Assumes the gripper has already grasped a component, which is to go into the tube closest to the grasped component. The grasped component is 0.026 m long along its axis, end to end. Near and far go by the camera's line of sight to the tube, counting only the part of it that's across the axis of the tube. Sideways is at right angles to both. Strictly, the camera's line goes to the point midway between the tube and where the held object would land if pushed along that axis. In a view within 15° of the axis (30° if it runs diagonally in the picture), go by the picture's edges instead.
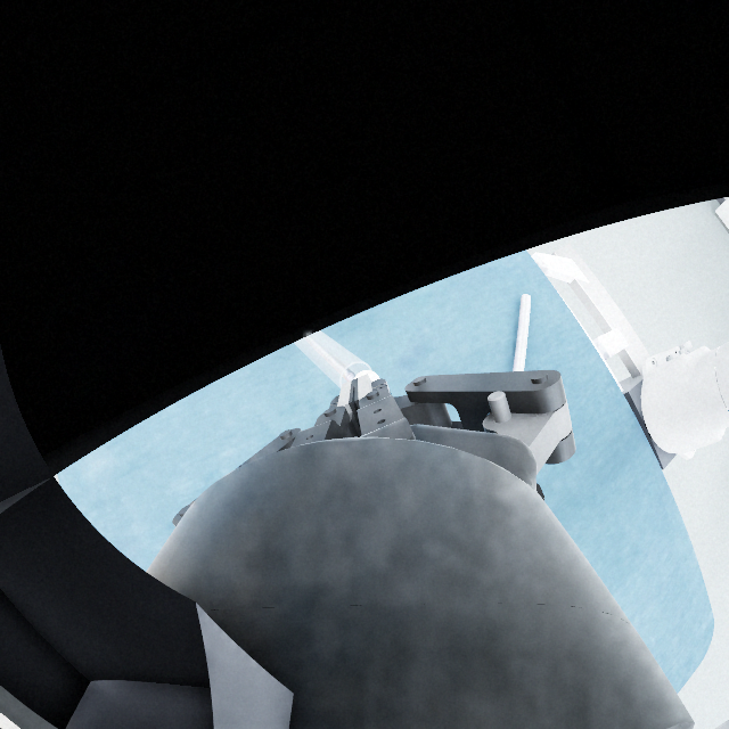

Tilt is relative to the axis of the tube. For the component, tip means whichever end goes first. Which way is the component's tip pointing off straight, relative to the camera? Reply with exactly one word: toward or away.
away
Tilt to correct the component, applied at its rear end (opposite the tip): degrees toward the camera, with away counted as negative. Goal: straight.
-23°
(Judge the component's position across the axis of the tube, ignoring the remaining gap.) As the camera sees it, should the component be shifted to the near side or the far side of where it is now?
the near side
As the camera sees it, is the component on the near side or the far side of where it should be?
the far side
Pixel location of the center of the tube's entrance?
(356, 378)
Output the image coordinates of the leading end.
(366, 382)
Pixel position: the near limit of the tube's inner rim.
(345, 370)
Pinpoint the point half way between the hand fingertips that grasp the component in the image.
(363, 400)
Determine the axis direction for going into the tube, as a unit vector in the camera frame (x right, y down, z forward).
[-0.45, -0.32, 0.83]
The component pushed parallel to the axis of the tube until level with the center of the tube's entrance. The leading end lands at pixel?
(362, 379)
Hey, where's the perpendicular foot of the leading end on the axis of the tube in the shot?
(361, 382)
